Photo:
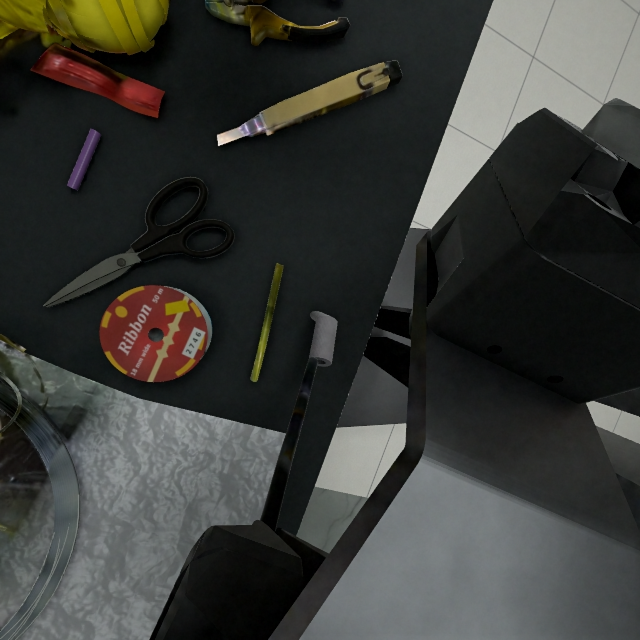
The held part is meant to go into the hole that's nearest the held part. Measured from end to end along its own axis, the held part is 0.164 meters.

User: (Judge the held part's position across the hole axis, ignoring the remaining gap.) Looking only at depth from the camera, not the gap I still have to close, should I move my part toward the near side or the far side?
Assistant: Toward the far side.

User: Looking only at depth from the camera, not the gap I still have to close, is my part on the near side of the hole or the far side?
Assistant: It's on the near side.

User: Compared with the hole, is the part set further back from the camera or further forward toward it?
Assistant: Further forward

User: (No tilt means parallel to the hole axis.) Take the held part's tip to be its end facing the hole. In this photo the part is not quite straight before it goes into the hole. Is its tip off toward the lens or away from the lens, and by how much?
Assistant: Away from the lens, 23°

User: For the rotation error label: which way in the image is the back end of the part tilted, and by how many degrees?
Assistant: Left, 3°

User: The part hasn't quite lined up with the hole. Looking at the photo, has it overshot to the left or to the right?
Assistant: It has overshot to the left.

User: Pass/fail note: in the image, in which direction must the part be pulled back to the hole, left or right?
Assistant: Right
